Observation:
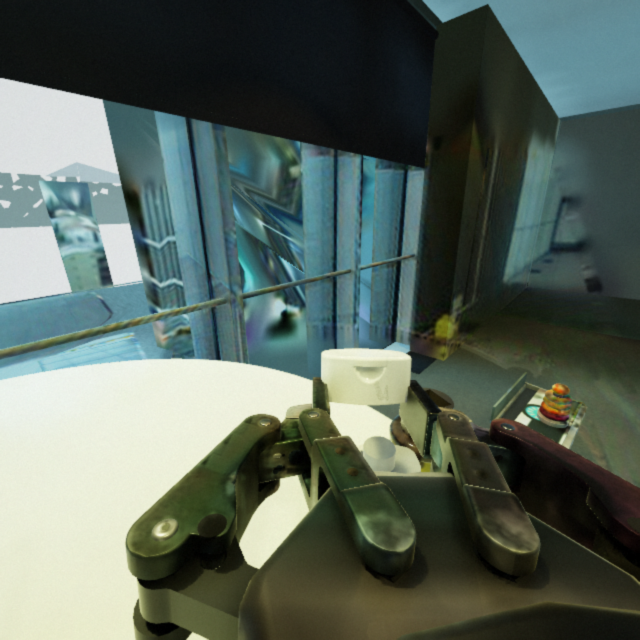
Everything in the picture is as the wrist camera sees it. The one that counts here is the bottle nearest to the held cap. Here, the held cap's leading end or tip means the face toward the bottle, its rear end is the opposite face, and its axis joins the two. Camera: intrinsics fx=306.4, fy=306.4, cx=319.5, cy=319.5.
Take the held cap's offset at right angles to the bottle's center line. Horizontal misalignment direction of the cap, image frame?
left
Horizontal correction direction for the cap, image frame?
right
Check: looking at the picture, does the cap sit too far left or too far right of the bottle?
Too far left
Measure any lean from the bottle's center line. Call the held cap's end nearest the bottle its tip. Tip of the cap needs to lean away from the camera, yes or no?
Yes
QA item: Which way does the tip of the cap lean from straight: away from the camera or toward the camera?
The tip leans 16° toward the camera.
